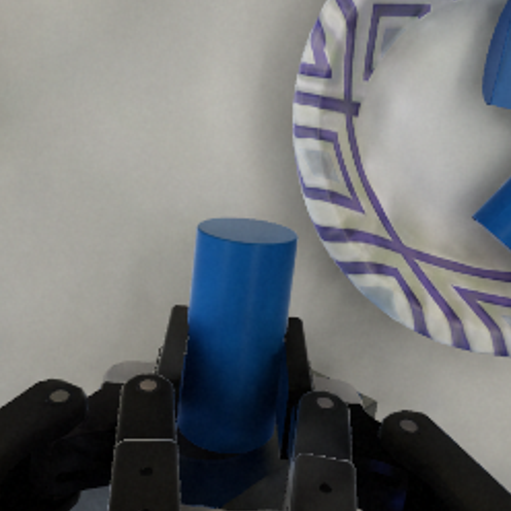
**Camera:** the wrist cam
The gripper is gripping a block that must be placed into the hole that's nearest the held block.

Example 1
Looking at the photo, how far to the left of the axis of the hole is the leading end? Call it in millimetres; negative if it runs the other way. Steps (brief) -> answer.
Leading end at (226, 423), hole at (207, 427)
Gap along the axis ≈ 2.4 mm
Pushed straight in, it lands at (225, 430)
Its miss has a component of 18.5 px to the right
Scale that way ≈ 3.32 px/mm
Offset = 18.5 / 3.32 = 5.6 mm
Final answer: -5.6
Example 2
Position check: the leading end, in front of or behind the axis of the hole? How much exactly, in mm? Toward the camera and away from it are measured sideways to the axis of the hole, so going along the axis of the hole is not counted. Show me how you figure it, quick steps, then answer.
Leading end at (226, 423), hole at (207, 427)
Gap along the axis ≈ 2.4 mm
Pushed straight in, it lands at (225, 430)
Its miss has a component of 0.9 px toward the viewer
Scale that way ≈ 1.97 px/mm
Offset = 0.9 / 1.97 = 0.5 mm
Final answer: 0.5 mm in front
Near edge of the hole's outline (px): (202, 459)
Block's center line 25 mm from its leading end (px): (235, 344)
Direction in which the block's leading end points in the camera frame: [-0.11, 0.99, 0.12]
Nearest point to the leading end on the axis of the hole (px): (207, 420)
